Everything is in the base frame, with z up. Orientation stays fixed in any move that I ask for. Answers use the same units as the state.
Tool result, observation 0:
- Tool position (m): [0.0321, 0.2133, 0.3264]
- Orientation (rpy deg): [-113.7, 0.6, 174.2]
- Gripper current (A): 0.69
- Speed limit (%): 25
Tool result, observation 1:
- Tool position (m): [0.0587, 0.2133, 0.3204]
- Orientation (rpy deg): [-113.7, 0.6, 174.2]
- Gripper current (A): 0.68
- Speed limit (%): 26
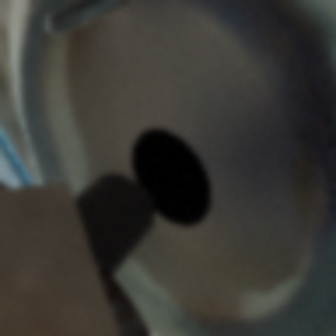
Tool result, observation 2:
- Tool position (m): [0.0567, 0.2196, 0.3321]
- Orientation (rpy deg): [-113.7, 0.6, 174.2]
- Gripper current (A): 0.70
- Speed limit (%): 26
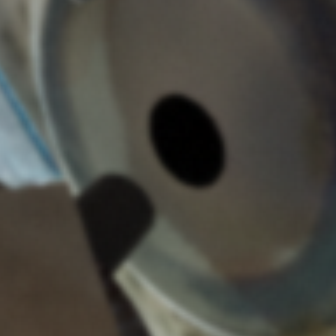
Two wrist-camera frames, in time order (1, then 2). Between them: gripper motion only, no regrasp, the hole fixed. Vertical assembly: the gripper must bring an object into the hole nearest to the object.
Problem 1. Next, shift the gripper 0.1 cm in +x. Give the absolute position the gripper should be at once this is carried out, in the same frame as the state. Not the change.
[0.0577, 0.2196, 0.3321]

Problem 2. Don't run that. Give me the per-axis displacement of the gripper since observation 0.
[0.0246, 0.0063, 0.0057]
